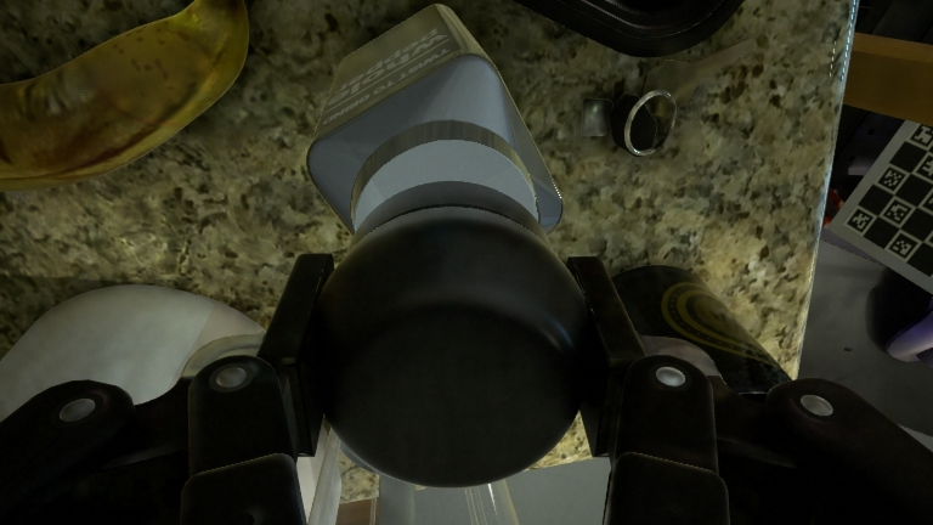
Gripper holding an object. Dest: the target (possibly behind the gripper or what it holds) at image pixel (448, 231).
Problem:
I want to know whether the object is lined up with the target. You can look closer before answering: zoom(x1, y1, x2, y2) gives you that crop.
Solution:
zoom(180, 20, 620, 460)
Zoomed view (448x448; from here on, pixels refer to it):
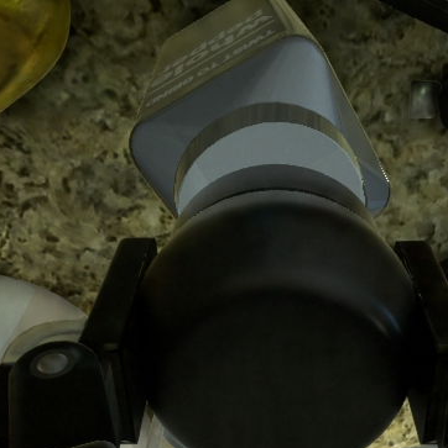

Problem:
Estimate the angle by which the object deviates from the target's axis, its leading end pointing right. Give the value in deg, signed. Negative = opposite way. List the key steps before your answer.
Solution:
Leading end at (275, 261)
30 mm back along its center line: (277, 344)
If it were straight, that would be at (290, 342)
The difference has a component of 12.4 px left
At about 5.52 px/mm, that's 12.4 / 5.52 = 2.2 mm
Its back end leans asin(2.2 / 30) = 4° that way, so its leading end points right
So: 4

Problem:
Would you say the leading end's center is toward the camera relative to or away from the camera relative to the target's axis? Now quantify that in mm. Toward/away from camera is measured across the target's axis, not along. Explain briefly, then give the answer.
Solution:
Leading end at (275, 261), target at (273, 215)
Gap along the axis ≈ 2.5 mm
Pushed straight on, it lands at (274, 256)
Its miss has a component of 40.7 px away from the camera
Scale that way ≈ 3.98 px/mm
Offset = 40.7 / 3.98 = 10.2 mm
So: away, 10.2 mm
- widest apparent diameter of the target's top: 192 px
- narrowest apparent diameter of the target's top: 173 px
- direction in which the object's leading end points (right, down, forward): [-0.04, -0.48, 0.88]
